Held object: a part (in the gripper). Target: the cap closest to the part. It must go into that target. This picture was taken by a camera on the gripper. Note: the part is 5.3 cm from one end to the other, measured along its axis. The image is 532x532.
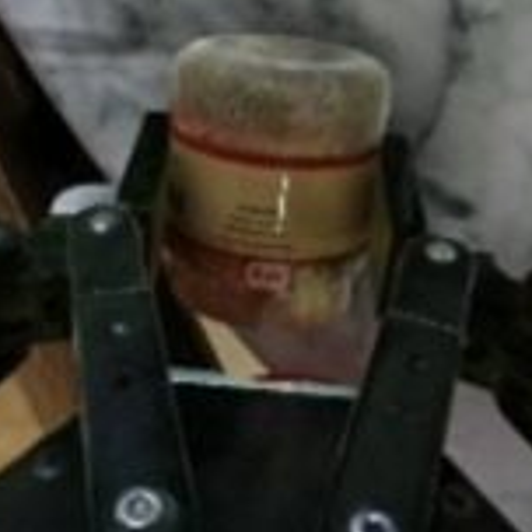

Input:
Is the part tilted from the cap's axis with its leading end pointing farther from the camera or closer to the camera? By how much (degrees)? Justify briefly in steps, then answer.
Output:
If it were straight, the part would be seen about 67° from end-on
It's seen about 63° from end-on
Its rear end leans 67 - 63 = 4° closer to the camera, so its leading end points farther from the camera
Final answer: farther, 4°

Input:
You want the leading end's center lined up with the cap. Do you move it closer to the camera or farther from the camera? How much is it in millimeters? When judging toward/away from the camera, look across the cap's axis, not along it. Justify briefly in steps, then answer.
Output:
Leading end at (259, 285), cap at (304, 420)
Gap along the axis ≈ 32.9 mm
Pushed straight in, it lands at (243, 418)
Its miss has a component of 7.8 px closer to the camera
Scale that way ≈ 2.43 px/mm
Offset = 7.8 / 2.43 = 3.2 mm
Final answer: farther, 3.2 mm

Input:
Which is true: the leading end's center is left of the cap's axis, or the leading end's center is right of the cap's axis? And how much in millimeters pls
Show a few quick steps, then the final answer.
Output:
Leading end at (259, 285), cap at (304, 420)
Gap along the axis ≈ 32.9 mm
Pushed straight in, it lands at (243, 418)
Its miss has a component of 61.0 px left
Scale that way ≈ 4.35 px/mm
Offset = 61.0 / 4.35 = 14.0 mm
Final answer: left, 14.0 mm
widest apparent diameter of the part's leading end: 179 px
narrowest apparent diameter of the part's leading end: 82 px
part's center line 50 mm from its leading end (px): (282, 66)
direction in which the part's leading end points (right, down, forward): [-0.09, 0.96, 0.25]
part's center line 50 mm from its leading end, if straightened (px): (284, 64)
